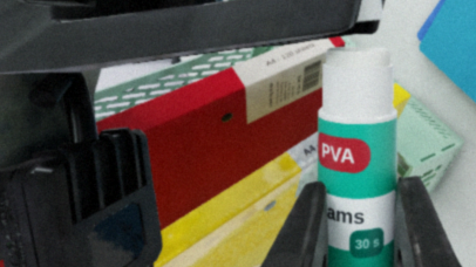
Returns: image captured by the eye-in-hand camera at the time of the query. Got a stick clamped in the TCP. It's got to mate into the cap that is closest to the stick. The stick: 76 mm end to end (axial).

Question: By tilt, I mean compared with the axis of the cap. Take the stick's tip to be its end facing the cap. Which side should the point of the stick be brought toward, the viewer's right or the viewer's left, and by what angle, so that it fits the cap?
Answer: The viewer's left, 6°
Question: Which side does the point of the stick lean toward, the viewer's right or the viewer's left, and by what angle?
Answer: The viewer's right, 6°
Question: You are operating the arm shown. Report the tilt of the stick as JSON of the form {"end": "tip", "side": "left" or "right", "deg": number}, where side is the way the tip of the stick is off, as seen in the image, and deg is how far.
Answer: {"end": "tip", "side": "right", "deg": 6}
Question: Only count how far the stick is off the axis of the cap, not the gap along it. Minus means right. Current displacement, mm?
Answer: -2.9 mm
